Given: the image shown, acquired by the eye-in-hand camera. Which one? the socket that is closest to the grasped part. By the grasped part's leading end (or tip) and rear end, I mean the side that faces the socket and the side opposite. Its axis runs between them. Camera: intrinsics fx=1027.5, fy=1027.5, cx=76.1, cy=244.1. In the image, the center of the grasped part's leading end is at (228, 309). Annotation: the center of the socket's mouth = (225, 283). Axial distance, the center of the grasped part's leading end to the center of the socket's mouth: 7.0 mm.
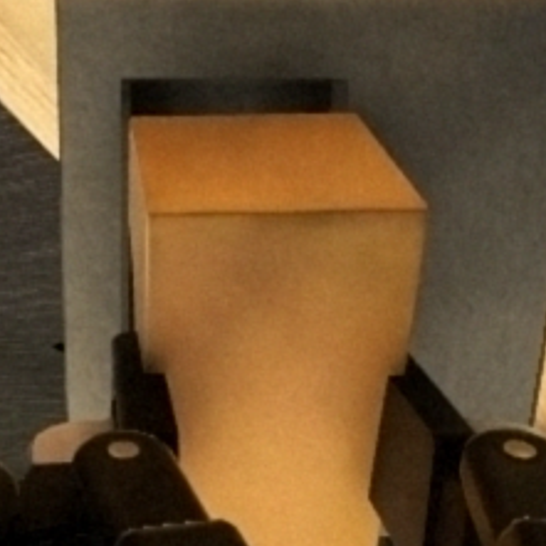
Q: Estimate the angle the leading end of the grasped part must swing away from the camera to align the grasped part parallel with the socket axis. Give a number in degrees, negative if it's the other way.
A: 6
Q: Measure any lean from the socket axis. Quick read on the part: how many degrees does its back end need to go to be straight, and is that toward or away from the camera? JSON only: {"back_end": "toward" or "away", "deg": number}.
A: {"back_end": "toward", "deg": 6}
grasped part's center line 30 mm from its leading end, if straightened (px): (231, 391)
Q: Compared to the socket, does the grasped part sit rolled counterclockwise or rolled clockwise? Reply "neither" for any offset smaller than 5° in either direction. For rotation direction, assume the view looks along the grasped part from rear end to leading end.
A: neither
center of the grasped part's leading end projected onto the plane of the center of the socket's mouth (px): (228, 293)
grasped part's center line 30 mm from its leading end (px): (257, 407)
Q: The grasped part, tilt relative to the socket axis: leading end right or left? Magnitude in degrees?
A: left, 7°
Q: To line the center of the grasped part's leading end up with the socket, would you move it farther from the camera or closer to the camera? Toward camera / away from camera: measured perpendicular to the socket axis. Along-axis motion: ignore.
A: closer
